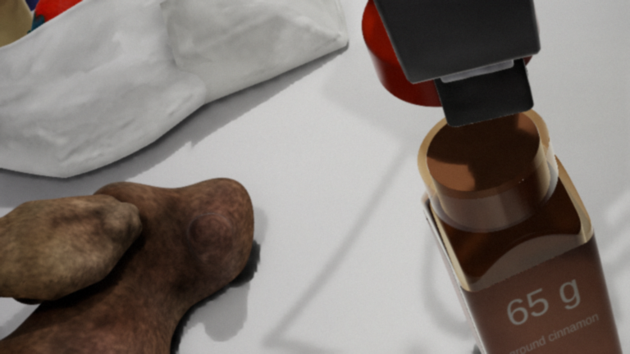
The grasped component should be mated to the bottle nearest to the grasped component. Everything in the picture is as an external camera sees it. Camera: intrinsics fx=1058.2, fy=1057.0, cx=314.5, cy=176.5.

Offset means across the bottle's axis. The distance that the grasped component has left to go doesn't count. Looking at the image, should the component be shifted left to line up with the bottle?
Yes
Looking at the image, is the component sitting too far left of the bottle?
No
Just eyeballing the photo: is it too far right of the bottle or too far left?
It's too far right.
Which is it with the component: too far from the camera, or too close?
Too far from the camera, 3.2 mm.
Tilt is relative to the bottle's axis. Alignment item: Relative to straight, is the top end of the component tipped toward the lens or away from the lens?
The top end is tipped 5° toward the lens.
